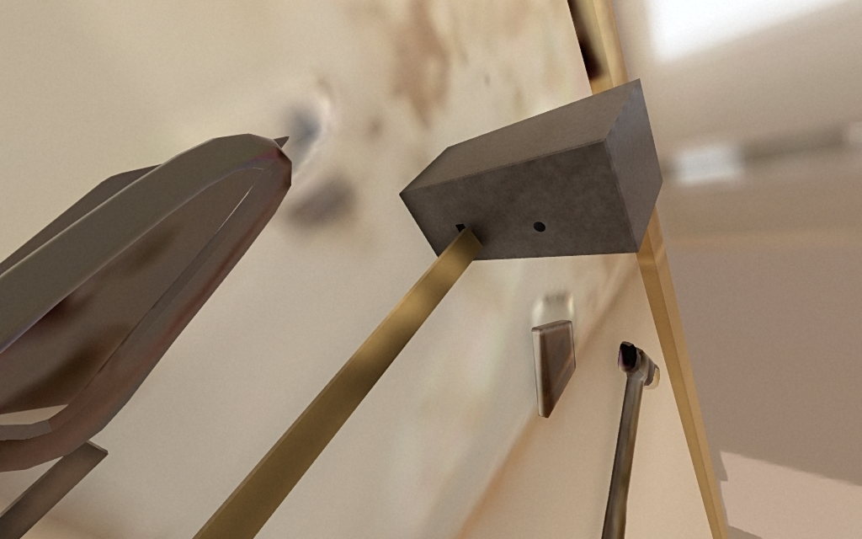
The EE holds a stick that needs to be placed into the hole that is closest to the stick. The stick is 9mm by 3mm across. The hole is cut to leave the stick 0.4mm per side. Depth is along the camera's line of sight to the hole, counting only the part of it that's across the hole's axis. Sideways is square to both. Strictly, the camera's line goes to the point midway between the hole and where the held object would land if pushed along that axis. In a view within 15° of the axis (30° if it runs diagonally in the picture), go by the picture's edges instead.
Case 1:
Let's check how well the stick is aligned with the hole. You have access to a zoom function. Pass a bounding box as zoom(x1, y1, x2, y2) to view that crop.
zoom(430, 200, 530, 300)
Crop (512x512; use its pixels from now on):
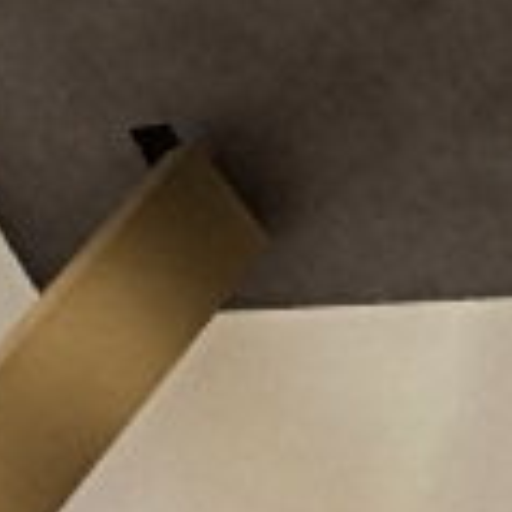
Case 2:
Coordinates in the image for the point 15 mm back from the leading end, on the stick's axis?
(102, 337)
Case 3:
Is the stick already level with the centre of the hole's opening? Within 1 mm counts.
yes
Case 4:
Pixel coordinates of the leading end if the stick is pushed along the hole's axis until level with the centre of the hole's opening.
(222, 193)
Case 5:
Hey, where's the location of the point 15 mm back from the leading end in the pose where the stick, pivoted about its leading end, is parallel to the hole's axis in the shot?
(110, 342)
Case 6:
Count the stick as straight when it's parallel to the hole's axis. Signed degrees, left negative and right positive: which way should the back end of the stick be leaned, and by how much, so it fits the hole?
+2°
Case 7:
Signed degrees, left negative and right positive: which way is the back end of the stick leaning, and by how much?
-2°
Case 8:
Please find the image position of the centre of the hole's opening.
(179, 182)
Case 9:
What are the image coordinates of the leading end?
(219, 197)
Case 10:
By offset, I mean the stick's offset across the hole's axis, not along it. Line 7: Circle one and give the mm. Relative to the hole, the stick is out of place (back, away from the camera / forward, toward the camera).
Forward, toward the camera, 1.8 mm
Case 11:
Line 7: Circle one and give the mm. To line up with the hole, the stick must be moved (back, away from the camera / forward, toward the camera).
Back, away from the camera, 1.8 mm
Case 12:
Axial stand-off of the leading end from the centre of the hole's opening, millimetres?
0.4 mm
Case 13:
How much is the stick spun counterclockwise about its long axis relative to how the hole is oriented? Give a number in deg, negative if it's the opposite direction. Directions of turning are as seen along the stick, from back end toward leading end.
13
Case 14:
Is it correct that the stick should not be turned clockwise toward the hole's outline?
No
